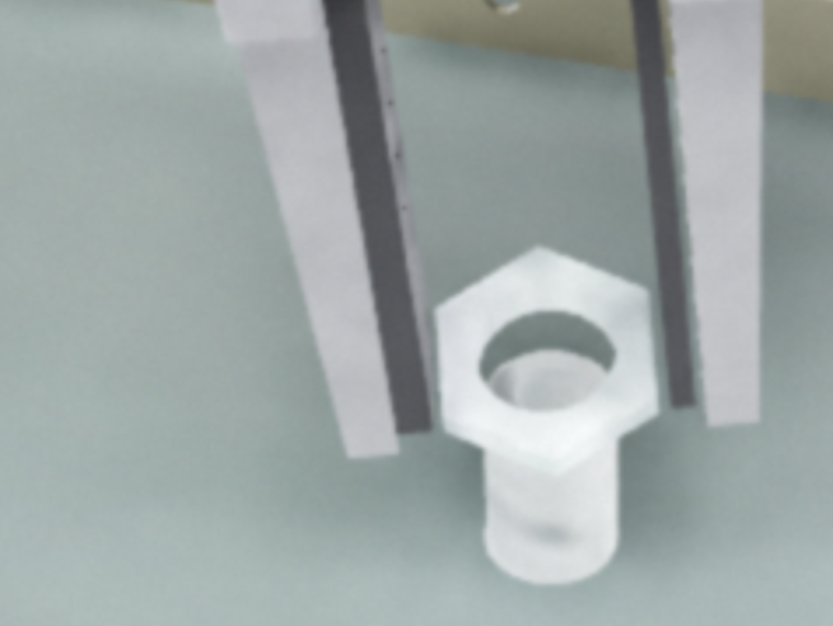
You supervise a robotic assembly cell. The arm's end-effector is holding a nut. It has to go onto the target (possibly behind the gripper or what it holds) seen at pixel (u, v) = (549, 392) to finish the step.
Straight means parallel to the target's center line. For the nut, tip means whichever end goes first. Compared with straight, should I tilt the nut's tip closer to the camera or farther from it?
Closer to the camera.

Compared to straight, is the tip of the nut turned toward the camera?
No

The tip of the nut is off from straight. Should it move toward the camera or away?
toward

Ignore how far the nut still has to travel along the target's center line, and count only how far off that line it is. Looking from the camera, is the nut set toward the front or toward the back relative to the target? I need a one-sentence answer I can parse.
It is set toward the front.

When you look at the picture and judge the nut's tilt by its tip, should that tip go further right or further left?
The tip should go further left.
